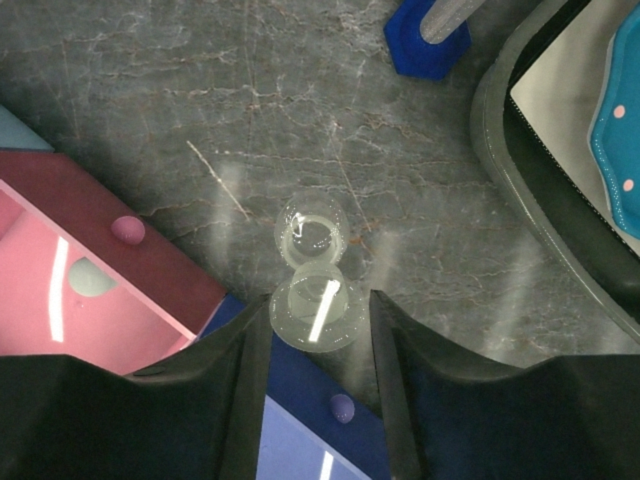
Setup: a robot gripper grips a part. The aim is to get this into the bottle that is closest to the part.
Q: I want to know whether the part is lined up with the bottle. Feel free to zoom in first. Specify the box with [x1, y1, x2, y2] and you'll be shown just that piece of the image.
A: [220, 170, 390, 340]
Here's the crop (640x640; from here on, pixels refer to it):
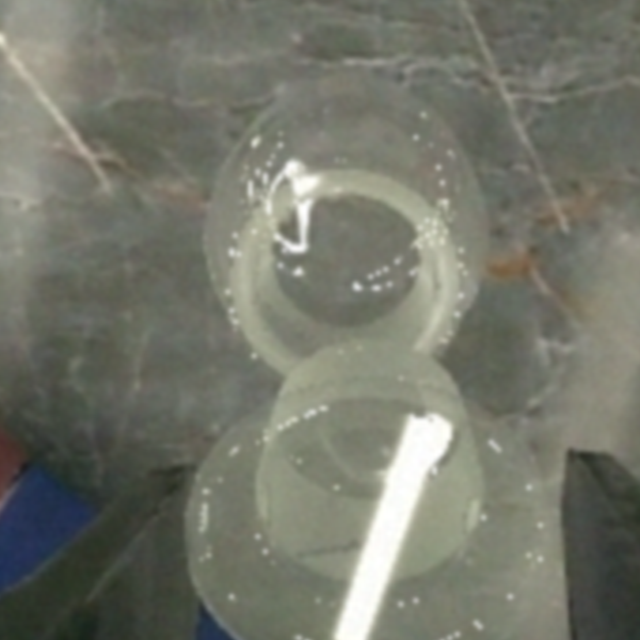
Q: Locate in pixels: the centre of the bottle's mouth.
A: (345, 282)
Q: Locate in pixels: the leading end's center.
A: (369, 421)
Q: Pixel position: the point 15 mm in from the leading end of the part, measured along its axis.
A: (369, 499)
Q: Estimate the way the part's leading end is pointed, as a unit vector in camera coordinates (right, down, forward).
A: [-0.01, -0.45, 0.89]
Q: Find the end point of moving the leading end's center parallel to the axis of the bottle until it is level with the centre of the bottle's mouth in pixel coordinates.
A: (367, 347)
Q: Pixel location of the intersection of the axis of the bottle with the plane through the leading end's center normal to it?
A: (343, 343)
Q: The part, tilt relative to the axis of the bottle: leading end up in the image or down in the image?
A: Up
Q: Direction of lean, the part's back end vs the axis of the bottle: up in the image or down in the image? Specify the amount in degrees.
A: 15° down
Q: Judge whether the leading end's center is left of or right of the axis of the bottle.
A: Right
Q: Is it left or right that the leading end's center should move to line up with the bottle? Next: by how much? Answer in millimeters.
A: 3 mm left
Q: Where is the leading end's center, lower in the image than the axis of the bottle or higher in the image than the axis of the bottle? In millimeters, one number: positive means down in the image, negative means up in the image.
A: 9
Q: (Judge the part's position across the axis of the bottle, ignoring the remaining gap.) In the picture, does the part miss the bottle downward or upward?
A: It misses downward in the picture.
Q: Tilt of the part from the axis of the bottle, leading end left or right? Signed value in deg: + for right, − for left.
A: 0
